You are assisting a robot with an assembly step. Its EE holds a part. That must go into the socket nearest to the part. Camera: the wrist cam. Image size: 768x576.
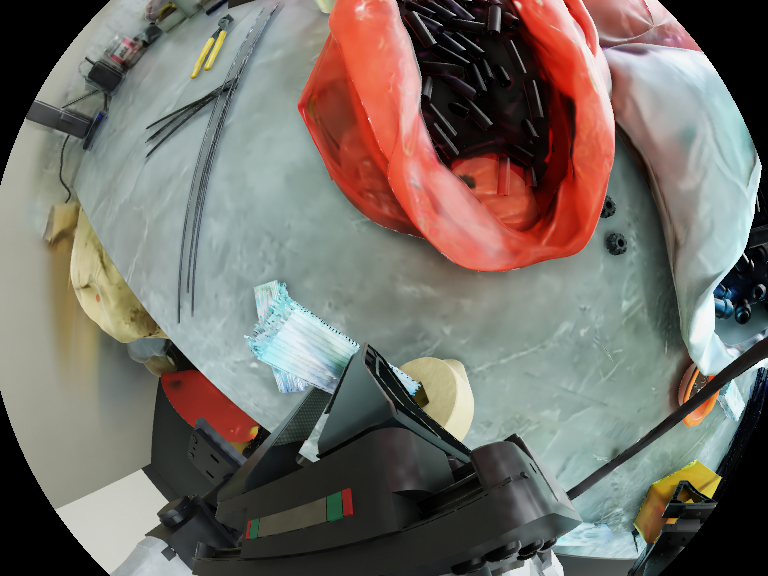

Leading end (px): [402, 396]
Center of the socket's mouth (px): [407, 403]
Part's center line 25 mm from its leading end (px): [378, 384]
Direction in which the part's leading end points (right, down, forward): [0.57, 0.54, 0.62]
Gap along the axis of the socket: 3.4 mm
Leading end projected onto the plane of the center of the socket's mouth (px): [405, 398]
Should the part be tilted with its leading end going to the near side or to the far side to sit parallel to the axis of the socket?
Near side
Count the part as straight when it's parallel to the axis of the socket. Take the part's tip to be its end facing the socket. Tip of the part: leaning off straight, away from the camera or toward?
Away
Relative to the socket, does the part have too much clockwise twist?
No.
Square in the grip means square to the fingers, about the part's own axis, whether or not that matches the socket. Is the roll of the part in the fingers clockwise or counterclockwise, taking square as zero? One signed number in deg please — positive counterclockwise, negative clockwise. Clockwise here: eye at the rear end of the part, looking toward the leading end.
23
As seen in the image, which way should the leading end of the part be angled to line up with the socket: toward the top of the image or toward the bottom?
bottom
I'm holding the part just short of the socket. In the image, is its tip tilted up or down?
Up
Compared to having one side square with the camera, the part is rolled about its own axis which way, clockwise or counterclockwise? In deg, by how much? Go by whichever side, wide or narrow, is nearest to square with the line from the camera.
Clockwise, 12°
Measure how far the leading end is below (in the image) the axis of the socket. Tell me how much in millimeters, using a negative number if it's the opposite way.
-1.9
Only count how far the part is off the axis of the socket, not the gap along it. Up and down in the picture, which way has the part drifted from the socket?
Up
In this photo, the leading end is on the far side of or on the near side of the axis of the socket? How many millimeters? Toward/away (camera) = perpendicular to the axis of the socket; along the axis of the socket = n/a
Far side, 4.3 mm
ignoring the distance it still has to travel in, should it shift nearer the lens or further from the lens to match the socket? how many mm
nearer the lens, 4.3 mm
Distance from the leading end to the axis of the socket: 4.7 mm
